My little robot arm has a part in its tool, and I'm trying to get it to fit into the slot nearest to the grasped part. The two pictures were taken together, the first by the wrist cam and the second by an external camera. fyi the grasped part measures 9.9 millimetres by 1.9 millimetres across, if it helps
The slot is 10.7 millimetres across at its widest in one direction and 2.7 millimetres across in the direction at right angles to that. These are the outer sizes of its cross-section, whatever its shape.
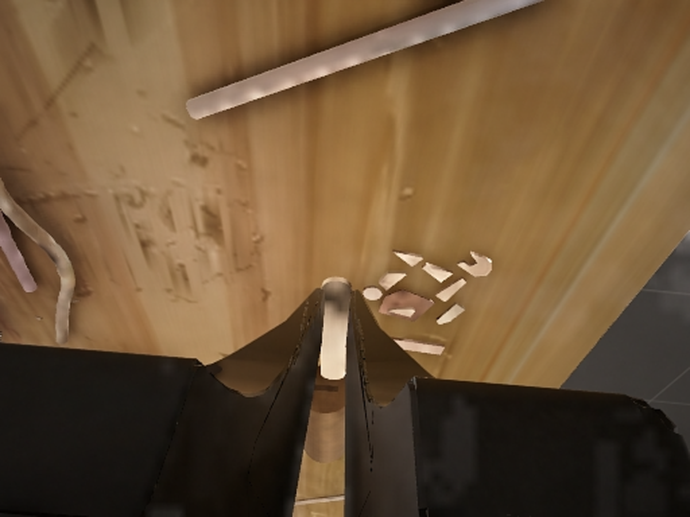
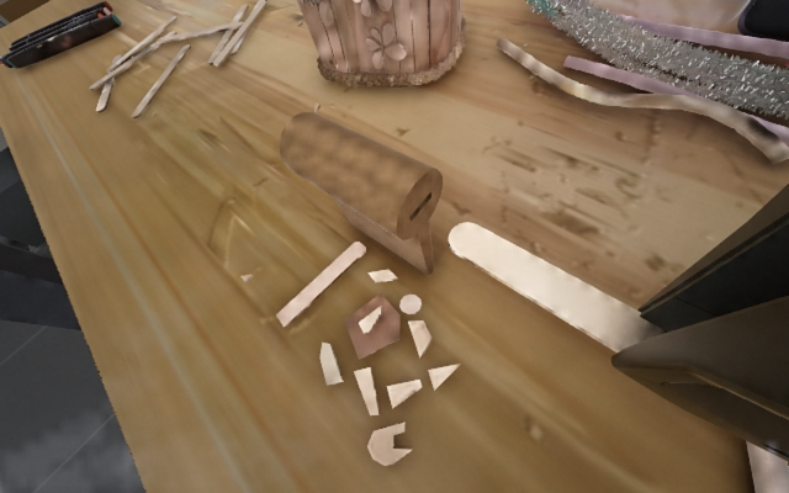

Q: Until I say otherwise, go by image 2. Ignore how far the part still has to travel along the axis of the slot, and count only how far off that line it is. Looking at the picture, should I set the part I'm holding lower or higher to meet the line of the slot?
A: higher

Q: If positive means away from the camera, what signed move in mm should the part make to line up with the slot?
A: +3.1 mm
